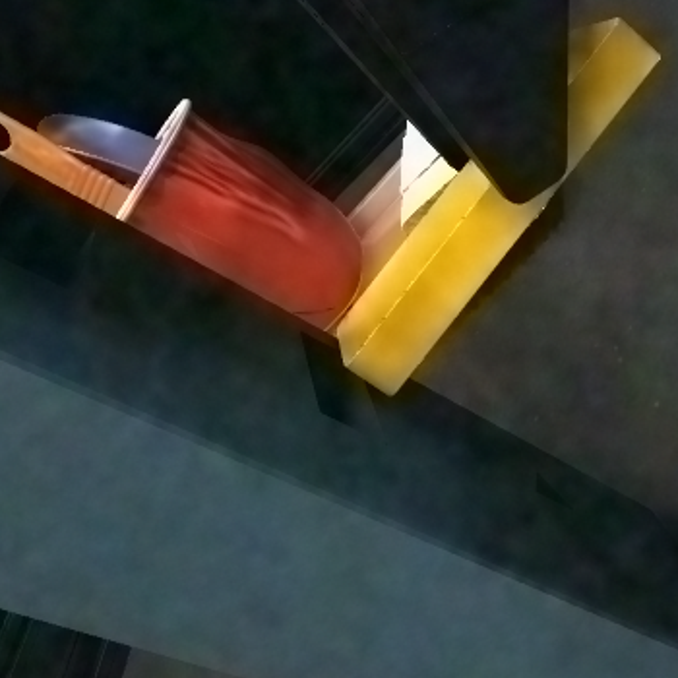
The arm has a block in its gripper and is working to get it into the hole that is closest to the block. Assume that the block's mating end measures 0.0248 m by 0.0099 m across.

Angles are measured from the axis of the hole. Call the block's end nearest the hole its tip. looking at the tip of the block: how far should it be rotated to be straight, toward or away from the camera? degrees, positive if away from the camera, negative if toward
+5°
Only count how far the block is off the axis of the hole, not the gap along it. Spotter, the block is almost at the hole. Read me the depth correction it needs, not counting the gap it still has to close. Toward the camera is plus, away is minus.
+11.2 mm
